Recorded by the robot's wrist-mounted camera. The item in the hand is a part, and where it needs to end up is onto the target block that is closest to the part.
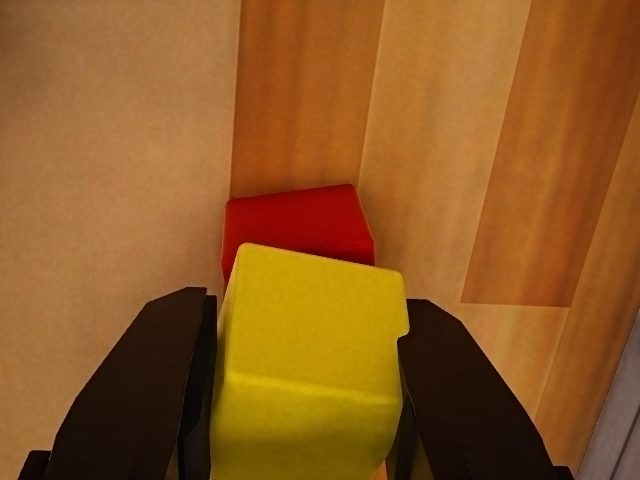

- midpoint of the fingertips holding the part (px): [302, 343]
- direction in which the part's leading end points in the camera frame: [-0.02, -0.68, 0.73]
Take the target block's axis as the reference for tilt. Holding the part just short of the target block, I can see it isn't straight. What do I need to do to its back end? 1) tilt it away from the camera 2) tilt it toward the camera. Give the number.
2
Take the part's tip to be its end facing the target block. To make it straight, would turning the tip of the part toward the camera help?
No
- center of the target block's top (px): [306, 314]
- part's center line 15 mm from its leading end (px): [302, 372]
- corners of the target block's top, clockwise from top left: [220, 261], [374, 240], [383, 361], [243, 381]
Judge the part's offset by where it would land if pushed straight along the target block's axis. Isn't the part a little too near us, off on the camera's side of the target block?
Yes
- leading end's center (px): [302, 308]
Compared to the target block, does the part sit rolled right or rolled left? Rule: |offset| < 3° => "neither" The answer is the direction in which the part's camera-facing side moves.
right
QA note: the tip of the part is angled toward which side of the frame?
Right
